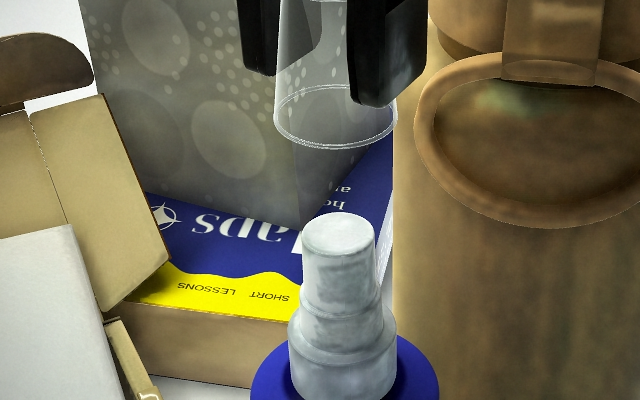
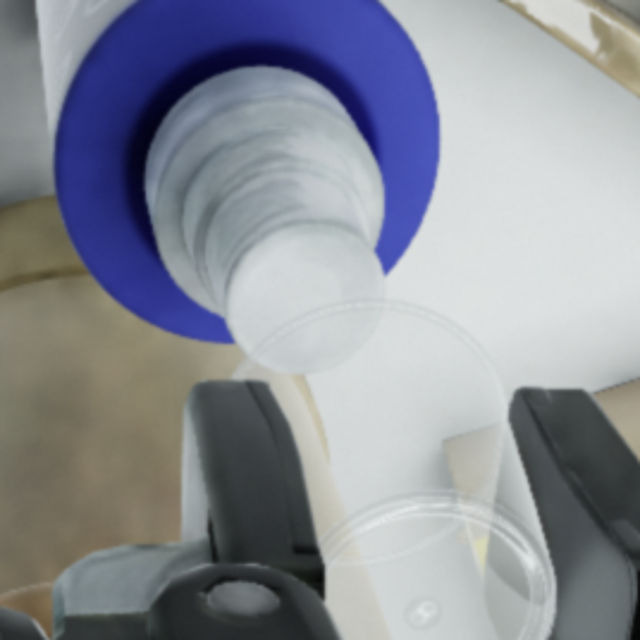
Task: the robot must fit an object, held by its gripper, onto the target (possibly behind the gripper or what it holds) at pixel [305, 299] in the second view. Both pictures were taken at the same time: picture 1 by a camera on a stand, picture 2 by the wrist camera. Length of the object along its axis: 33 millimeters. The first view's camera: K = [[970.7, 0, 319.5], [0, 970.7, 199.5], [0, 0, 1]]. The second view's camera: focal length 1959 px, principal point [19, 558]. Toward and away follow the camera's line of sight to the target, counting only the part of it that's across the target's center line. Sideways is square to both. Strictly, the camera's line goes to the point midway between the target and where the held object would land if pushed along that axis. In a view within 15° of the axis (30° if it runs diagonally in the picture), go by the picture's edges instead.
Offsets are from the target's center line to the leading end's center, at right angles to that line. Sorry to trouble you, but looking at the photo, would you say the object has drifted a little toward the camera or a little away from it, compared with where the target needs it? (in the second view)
away
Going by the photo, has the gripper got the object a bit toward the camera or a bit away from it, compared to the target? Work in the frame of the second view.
A bit away from the camera, 2.5 mm.
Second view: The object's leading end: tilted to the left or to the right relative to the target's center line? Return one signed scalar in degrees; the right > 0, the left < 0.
1.1
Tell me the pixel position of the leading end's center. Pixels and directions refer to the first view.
[335, 117]
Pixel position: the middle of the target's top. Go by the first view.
[337, 232]
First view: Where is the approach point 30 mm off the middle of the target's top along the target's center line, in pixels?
[333, 124]
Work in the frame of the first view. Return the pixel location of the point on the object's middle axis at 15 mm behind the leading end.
[334, 55]
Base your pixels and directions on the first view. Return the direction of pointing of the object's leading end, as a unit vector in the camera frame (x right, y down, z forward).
[0.02, 0.82, 0.57]
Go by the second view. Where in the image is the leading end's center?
[359, 435]
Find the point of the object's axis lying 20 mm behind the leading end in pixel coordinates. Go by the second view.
[395, 536]
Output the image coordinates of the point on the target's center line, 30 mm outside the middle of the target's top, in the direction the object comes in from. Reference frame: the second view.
[351, 411]
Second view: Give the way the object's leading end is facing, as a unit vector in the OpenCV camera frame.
[0.00, -0.48, 0.88]
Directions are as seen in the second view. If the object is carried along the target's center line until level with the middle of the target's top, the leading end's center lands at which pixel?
[312, 320]
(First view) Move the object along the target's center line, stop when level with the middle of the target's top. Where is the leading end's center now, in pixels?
[339, 226]
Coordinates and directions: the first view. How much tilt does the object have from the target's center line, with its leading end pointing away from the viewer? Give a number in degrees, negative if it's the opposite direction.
-0.5
